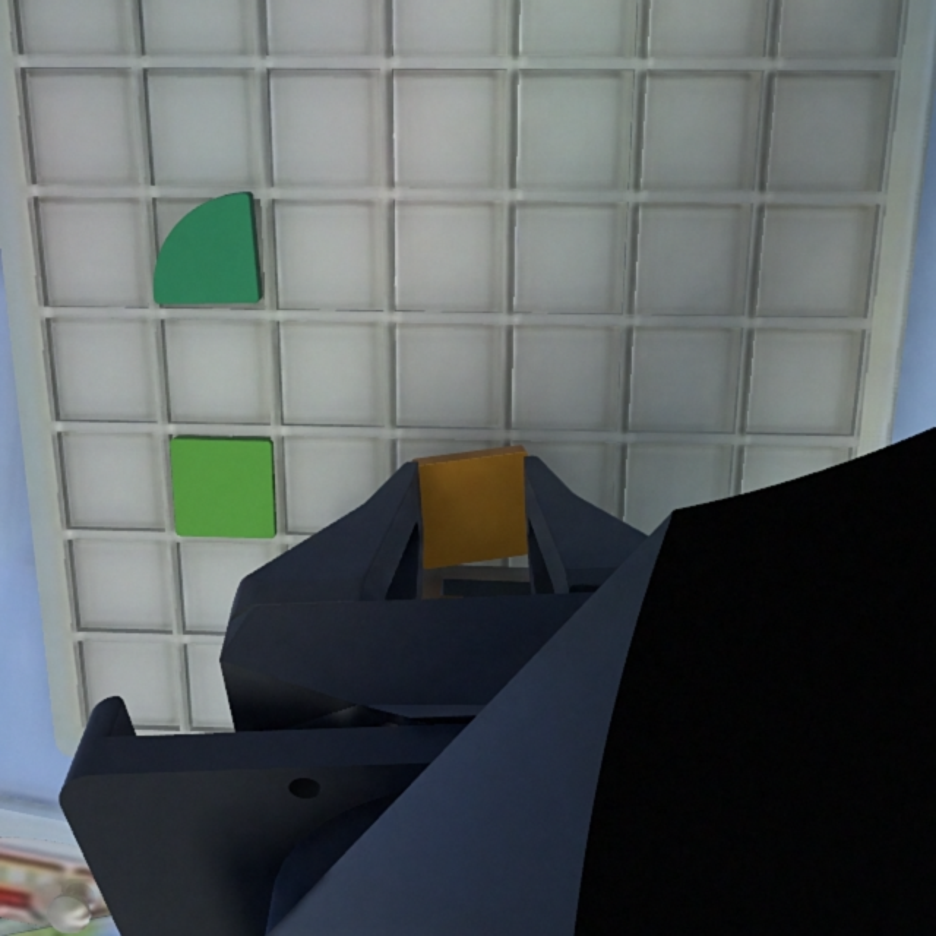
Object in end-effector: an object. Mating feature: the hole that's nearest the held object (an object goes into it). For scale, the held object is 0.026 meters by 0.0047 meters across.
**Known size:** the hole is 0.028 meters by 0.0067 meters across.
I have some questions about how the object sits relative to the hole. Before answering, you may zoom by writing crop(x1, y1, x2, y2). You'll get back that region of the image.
crop(290, 360, 610, 680)
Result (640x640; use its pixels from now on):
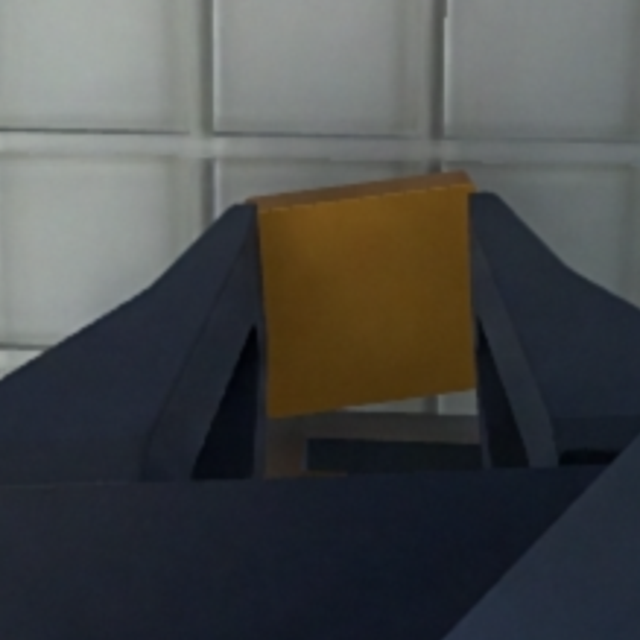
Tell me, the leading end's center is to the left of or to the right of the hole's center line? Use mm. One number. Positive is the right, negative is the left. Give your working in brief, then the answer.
Leading end at (373, 395), hole at (427, 458)
Gap along the axis ≈ 2.1 mm
Pushed straight in, it lands at (373, 410)
Its miss has a component of 54.4 px to the left
Scale that way ≈ 8.73 px/mm
Offset = 54.4 / 8.73 = 6.2 mm
Answer: -6.2
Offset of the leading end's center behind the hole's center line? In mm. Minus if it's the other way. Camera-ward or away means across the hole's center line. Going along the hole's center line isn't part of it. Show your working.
Leading end at (373, 395), hole at (427, 458)
Gap along the axis ≈ 2.1 mm
Pushed straight in, it lands at (373, 410)
Its miss has a component of 47.2 px away from the viewer
Scale that way ≈ 4.89 px/mm
Offset = 47.2 / 4.89 = 9.7 mm
Answer: 9.7
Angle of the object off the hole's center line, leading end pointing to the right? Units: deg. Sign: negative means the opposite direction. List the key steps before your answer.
Leading end at (373, 395)
20 mm back along its center line: (362, 239)
If it were straight, that would be at (374, 243)
The difference has a component of 12.5 px to the left
At about 8.94 px/mm, that's 12.5 / 8.94 = 1.4 mm
Its rear end leans asin(1.4 / 20) = 4° that way, so its leading end points to the right
Answer: 4
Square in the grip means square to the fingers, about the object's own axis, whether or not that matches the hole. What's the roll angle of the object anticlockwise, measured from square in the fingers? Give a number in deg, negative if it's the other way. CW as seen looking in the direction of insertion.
10
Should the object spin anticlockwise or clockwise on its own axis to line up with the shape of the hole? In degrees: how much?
Clockwise, 14°
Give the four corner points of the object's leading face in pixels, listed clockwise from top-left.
(260, 401), (478, 370), (487, 389), (265, 420)
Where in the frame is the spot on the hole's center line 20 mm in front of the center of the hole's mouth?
(430, 304)
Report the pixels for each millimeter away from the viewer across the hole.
5.1
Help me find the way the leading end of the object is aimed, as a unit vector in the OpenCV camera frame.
[0.07, 0.91, 0.41]
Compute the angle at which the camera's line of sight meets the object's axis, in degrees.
61°
